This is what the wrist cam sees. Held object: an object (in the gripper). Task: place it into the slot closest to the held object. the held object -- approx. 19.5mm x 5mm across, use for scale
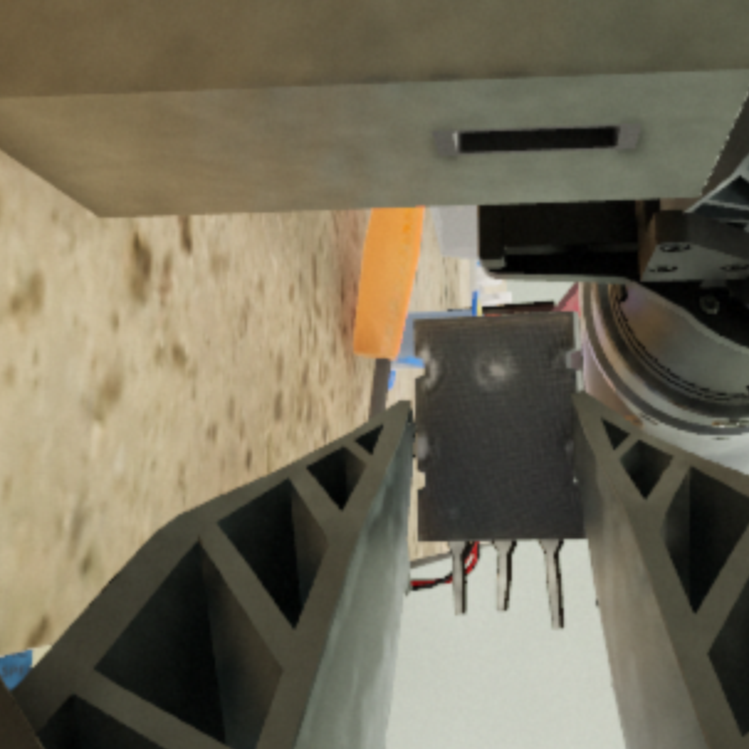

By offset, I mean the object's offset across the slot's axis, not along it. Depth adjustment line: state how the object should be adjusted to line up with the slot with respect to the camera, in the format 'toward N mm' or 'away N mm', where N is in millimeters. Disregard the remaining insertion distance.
away 6.6 mm

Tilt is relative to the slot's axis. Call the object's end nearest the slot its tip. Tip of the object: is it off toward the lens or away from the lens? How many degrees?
Toward the lens, 8°

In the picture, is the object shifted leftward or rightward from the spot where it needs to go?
It's shifted leftward.

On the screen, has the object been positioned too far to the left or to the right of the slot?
It has been positioned too far to the left.

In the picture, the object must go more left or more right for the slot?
More right
